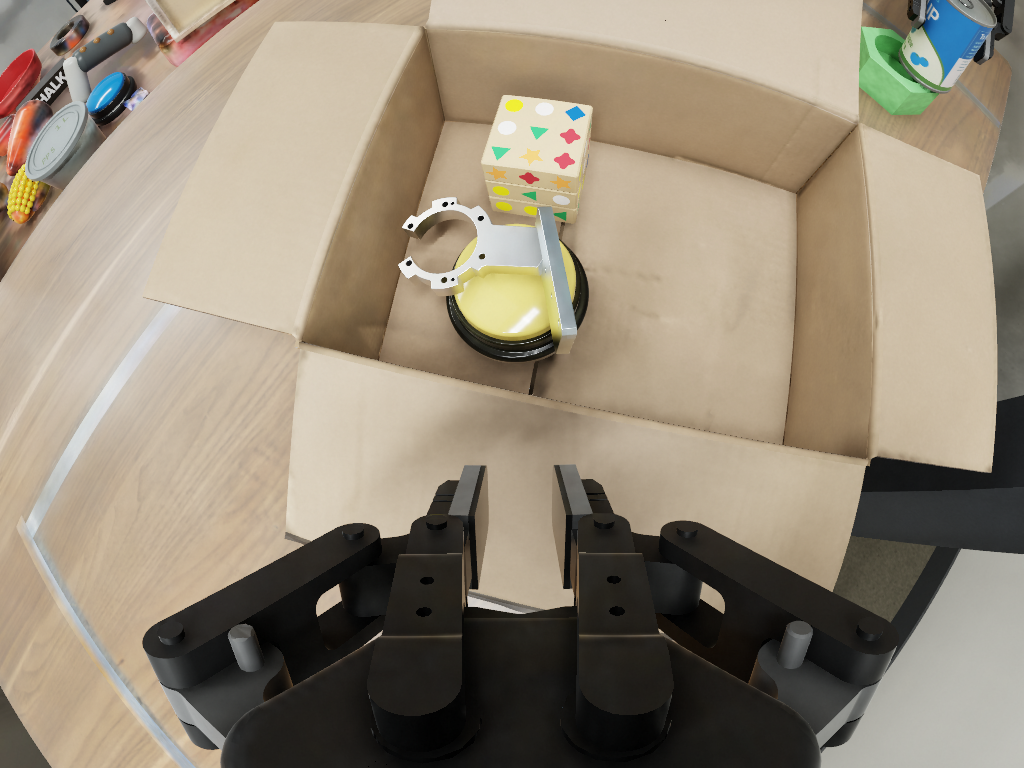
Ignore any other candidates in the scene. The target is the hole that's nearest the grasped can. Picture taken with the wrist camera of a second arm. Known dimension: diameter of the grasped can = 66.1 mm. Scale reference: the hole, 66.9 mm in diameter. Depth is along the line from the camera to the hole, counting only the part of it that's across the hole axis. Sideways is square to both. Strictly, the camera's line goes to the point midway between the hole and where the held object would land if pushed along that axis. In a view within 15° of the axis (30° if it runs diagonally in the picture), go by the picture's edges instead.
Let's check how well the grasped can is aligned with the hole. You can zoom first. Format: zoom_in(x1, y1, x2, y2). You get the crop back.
zoom_in(840, 0, 990, 150)
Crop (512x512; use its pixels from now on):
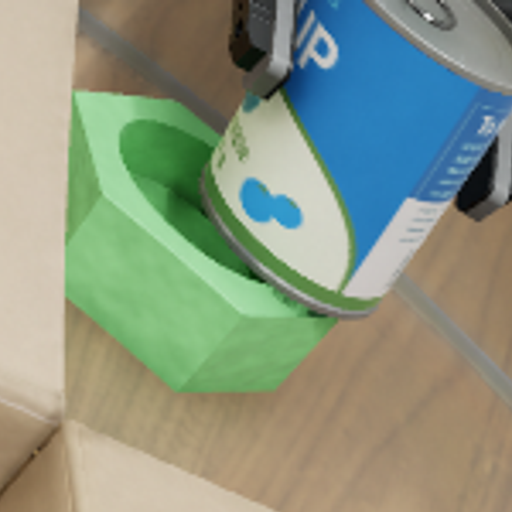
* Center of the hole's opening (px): (210, 199)
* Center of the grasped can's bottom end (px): (291, 237)
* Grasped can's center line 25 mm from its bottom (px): (325, 183)
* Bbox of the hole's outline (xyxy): [118, 120, 299, 285]
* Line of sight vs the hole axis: 62.8°
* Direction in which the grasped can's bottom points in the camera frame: [0.15, 0.20, 0.97]
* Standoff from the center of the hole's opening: 4.5 mm
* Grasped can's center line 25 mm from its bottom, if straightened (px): (332, 186)
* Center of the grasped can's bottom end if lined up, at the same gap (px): (218, 190)
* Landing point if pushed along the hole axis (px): (283, 246)

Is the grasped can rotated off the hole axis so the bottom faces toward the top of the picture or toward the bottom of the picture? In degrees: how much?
Down, 5.3°

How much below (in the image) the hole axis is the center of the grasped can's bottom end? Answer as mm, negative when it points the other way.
25.3

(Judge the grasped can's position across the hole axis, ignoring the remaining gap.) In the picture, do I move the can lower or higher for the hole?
Move it higher in the picture.

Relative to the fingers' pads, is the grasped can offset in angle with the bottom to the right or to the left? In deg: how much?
Right, 0.1°

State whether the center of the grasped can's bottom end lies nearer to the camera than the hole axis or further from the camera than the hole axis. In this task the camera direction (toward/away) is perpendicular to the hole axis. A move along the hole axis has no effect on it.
Further

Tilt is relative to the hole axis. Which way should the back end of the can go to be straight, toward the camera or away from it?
Away from the camera, by 4.1°.

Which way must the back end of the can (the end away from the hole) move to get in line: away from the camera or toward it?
Away from the camera
